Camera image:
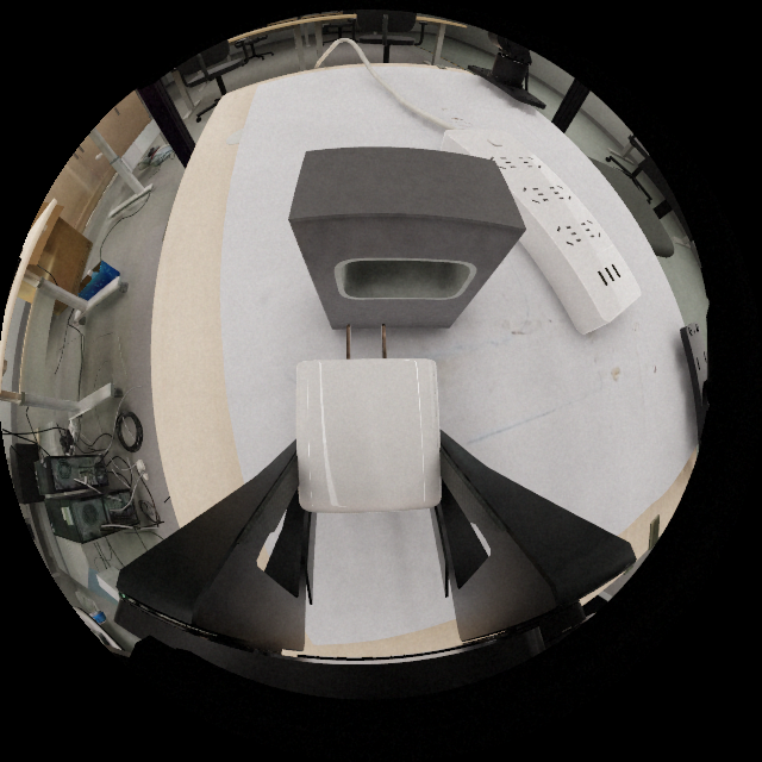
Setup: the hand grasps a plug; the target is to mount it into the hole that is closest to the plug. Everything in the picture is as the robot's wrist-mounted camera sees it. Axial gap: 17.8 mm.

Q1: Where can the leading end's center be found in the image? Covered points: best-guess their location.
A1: (365, 324)
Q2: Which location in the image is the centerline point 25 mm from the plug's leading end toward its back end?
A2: (367, 390)
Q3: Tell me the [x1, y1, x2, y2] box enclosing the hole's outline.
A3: [340, 260, 470, 298]
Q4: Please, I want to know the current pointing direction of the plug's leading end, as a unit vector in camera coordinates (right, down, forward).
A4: [-0.03, -0.98, 0.18]
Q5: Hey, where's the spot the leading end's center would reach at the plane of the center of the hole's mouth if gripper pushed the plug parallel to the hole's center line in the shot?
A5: (365, 284)
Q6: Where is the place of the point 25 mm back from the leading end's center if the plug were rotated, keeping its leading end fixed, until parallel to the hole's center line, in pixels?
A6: (367, 390)
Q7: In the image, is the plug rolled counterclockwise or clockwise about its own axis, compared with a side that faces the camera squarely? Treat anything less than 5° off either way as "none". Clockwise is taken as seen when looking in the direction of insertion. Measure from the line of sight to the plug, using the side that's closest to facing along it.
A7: none
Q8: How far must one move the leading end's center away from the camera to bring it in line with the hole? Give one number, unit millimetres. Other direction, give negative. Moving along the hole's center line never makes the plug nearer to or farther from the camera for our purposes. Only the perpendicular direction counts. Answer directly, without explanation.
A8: -1.0
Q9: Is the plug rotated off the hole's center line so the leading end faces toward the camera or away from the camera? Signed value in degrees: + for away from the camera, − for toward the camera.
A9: 1
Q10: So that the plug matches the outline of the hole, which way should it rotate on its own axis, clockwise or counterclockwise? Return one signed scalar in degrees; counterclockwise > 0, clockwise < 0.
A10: 2
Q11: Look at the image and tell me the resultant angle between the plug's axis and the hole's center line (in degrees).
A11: 1°
